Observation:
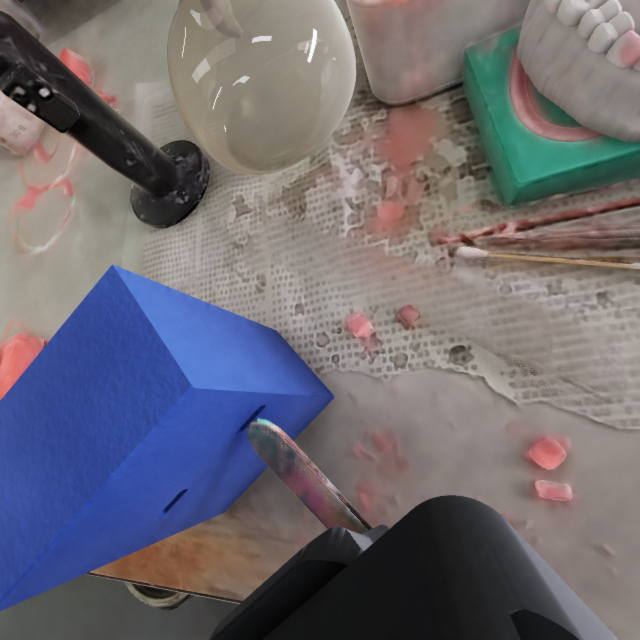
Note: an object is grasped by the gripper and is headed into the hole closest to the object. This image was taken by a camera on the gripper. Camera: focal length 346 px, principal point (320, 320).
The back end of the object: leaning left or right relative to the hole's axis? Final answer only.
Right
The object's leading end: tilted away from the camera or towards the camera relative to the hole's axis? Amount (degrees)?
Towards, 21°
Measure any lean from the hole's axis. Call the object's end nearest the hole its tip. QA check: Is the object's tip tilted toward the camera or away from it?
The tip is tilted 21° toward the camera.
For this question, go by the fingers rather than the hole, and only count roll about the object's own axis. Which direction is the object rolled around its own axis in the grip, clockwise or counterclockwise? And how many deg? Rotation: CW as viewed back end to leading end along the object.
Counterclockwise, 15°
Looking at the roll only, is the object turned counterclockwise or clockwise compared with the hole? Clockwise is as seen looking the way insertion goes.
Counterclockwise
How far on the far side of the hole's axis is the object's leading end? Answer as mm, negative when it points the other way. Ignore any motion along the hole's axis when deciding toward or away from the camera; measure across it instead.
-2.5
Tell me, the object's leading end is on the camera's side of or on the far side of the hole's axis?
Camera's side
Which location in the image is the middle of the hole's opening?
(250, 419)
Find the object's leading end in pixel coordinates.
(250, 421)
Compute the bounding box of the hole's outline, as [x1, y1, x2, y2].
[234, 405, 266, 434]
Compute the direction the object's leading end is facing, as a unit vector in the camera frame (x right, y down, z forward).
[-0.69, -0.72, 0.06]
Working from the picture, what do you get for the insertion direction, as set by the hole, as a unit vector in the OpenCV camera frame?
[-0.63, -0.64, 0.43]
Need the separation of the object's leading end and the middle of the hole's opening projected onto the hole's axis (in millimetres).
1.6 mm
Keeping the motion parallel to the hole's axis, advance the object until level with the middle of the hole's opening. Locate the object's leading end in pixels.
(248, 417)
